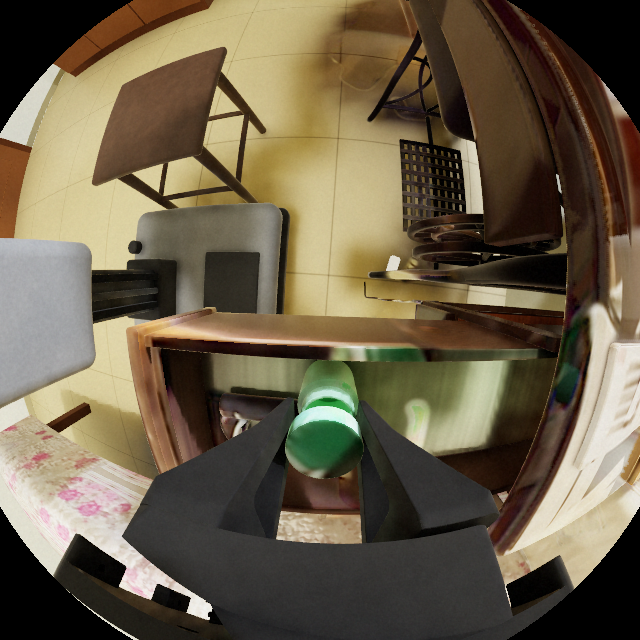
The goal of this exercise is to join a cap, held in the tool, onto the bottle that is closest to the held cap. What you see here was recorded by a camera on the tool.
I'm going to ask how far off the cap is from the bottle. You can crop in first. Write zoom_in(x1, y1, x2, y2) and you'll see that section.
zoom_in(270, 370, 380, 480)
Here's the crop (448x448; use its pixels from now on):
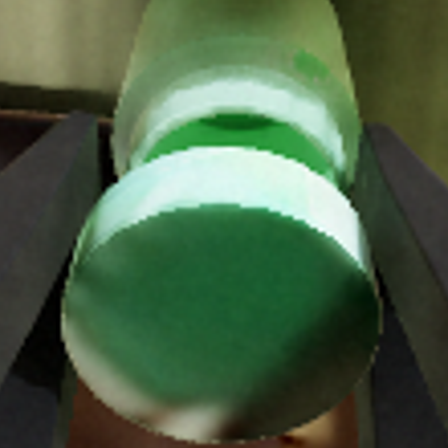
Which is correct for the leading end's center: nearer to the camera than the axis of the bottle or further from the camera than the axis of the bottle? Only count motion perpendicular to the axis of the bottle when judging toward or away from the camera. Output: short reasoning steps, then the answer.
Leading end at (222, 270), bottle at (234, 205)
Gap along the axis ≈ 9.4 mm
Pushed straight on, it lands at (225, 221)
Its miss has a component of 16.2 px further from the camera
Scale that way ≈ 7.68 px/mm
Offset = 16.2 / 7.68 = 2.1 mm
Answer: Further
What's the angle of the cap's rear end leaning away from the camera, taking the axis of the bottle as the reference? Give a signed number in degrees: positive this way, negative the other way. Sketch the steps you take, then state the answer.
If it were straight, the cap would be seen about 35° from end-on
It's seen about 35° from end-on
Its rear end leans 35 - 35 = 0°
Answer: 0
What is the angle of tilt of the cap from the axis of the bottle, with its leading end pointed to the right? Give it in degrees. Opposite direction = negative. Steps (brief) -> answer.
Leading end at (222, 270)
10 mm back along its center line: (221, 329)
If it were straight, that would be at (219, 330)
The difference has a component of 1.3 px to the right
At about 10.92 px/mm, that's 1.3 / 10.92 = 0.1 mm
Its rear end leans asin(0.1 / 10) = 1° that way, so its leading end points to the left
Answer: -1
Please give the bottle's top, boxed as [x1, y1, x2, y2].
[119, 104, 350, 295]
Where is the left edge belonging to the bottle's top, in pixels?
(118, 199)
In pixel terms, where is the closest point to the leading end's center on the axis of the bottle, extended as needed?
(233, 253)
